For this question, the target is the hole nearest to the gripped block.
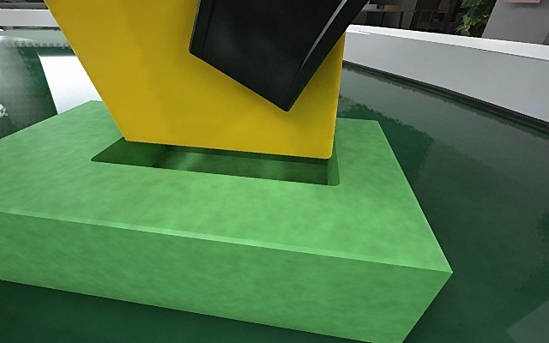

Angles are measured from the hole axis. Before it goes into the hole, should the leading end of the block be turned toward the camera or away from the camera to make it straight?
toward

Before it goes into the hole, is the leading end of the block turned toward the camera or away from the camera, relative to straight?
away

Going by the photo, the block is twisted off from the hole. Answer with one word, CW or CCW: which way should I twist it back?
CCW

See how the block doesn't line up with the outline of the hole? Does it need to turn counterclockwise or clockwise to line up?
counterclockwise

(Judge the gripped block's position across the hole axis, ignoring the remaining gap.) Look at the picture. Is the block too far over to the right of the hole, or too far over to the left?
right

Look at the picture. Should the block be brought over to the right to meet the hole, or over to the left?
left

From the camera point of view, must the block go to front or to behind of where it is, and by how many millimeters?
To front, 5.7 mm

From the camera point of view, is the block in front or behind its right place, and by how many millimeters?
Behind, 5.7 mm

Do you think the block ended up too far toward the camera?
No

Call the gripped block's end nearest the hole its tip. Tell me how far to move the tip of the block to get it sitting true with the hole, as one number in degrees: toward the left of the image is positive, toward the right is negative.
6°

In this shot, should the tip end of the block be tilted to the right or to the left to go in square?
It should be tilted to the left.

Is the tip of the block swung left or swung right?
It's swung right.
